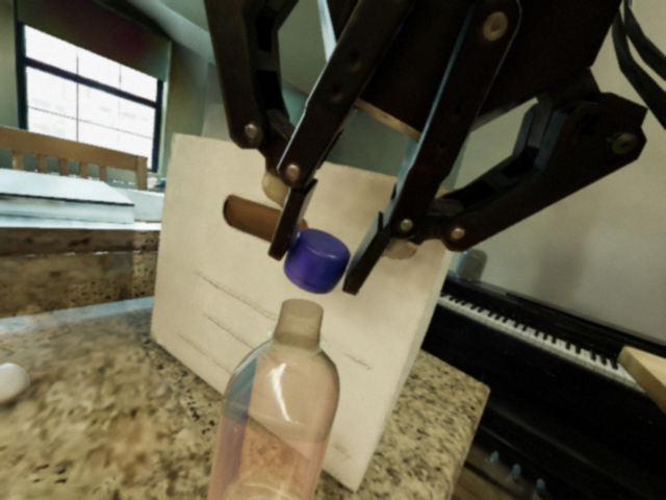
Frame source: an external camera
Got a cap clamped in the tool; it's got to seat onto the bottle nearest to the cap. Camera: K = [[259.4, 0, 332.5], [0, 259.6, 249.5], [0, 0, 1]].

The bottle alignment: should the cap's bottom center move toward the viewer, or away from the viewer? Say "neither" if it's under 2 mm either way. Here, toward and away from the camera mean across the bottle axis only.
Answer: neither

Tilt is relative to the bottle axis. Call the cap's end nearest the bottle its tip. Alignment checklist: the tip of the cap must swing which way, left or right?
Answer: right

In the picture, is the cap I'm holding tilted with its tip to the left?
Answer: Yes

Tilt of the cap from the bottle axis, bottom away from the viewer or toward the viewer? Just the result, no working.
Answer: Away

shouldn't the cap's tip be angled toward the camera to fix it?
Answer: yes
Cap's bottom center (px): (309, 276)
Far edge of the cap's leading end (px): (313, 263)
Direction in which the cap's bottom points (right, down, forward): [-0.42, 0.82, 0.39]
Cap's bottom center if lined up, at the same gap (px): (309, 276)
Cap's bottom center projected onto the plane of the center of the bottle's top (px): (302, 307)
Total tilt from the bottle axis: 18°
